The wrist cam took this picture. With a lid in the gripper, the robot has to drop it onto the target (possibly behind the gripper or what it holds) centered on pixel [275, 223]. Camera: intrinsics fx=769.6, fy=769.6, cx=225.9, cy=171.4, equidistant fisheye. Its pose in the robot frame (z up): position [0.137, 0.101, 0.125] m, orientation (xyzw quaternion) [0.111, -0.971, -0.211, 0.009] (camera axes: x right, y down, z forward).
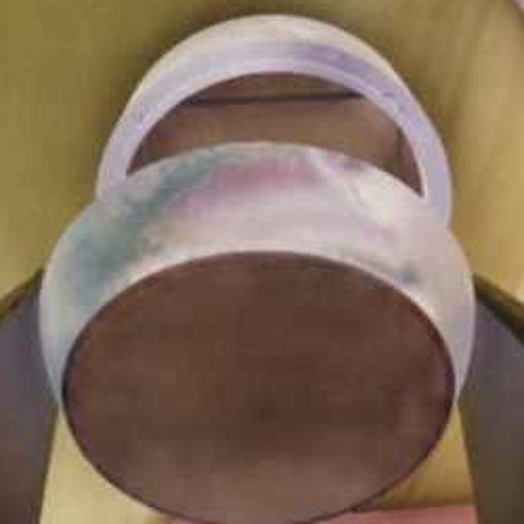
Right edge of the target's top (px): (439, 216)
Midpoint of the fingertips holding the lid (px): (256, 271)
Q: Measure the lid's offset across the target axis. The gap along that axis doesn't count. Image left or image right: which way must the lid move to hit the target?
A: Image right
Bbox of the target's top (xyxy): [109, 62, 437, 354]
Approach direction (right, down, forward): [0.03, -0.41, 0.91]
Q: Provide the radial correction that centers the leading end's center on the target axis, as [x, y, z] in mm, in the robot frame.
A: [-2.6, -5.8, 0.0]
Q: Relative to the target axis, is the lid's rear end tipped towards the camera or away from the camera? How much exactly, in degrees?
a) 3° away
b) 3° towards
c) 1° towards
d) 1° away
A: a
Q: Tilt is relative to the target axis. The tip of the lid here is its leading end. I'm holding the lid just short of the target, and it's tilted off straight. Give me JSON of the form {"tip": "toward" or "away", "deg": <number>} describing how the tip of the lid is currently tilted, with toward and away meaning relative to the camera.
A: {"tip": "toward", "deg": 3}
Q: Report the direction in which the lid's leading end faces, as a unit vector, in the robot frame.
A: [0.02, -0.06, -1.00]
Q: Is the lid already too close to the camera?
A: No
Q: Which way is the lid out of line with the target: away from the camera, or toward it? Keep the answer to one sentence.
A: It is out of line away from the camera.
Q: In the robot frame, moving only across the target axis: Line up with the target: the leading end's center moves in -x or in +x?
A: -x
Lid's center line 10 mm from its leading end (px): (257, 382)
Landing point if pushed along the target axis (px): (256, 244)
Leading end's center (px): (257, 342)
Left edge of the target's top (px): (109, 228)
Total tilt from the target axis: 3°
